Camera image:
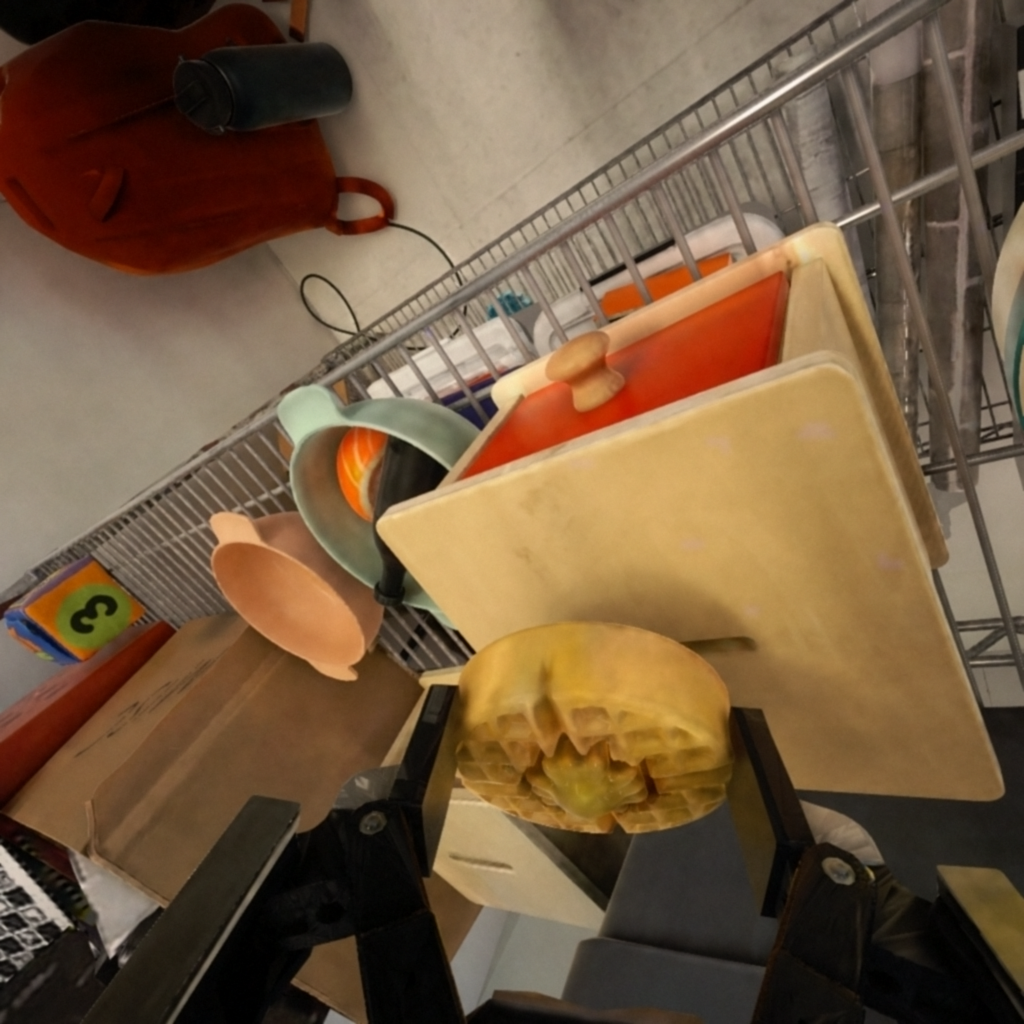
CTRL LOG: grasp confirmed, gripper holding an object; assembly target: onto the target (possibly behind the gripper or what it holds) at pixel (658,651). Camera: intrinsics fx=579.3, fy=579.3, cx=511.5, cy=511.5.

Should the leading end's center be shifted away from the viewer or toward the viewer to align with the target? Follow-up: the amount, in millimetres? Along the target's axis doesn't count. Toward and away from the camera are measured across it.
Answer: 6.7 mm away
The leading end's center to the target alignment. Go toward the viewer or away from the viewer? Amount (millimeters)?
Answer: 6.7 mm away
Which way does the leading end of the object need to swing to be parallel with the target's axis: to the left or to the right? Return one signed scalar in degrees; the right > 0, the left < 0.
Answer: 15
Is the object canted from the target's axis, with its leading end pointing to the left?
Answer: yes
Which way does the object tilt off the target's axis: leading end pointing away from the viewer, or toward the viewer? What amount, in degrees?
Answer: 1 deg away
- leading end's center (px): [589, 699]
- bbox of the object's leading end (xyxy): [461, 616, 725, 762]
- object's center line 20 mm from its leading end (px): [587, 769]
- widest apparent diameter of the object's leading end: 264 px
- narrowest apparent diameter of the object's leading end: 144 px
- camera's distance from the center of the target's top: 19.4 cm
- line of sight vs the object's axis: 58 deg
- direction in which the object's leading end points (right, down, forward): [0.12, -0.65, 0.75]
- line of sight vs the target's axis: 52 deg
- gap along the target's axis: 28.9 mm
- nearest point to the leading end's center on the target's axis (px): [638, 731]
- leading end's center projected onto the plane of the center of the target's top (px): [614, 622]
